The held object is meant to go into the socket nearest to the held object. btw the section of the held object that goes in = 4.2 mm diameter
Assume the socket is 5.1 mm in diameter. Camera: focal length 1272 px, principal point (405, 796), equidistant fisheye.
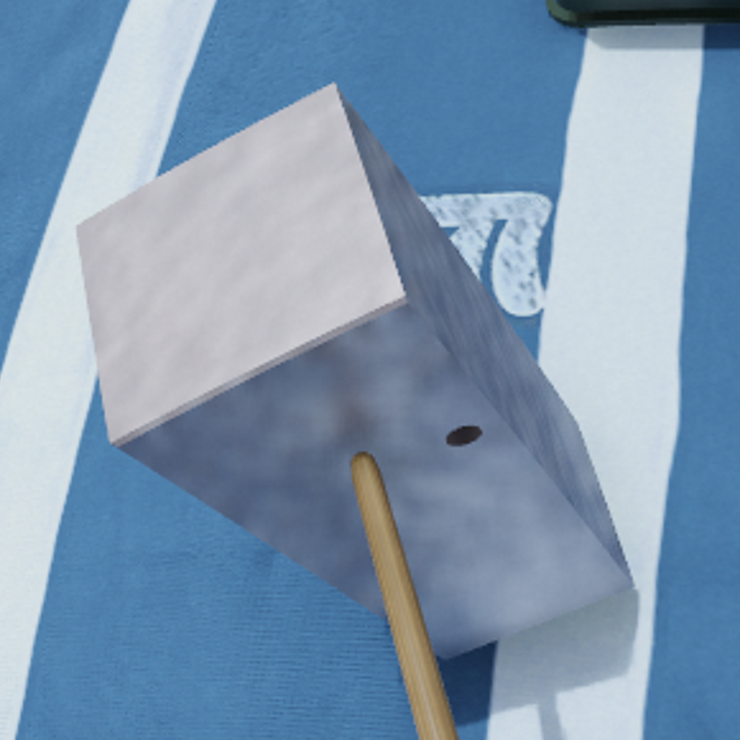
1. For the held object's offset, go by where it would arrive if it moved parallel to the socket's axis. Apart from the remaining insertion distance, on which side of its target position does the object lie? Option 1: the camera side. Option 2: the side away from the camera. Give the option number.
1
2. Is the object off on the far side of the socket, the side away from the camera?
No
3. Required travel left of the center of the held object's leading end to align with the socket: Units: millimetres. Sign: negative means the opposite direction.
-13.8
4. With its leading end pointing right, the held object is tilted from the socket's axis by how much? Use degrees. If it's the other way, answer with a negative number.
0
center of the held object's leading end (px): (360, 456)
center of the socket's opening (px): (463, 435)
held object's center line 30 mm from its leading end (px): (417, 660)
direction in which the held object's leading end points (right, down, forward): [-0.24, -0.93, 0.27]
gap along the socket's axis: 1.8 mm
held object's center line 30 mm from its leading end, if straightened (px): (417, 663)
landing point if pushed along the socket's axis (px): (357, 444)
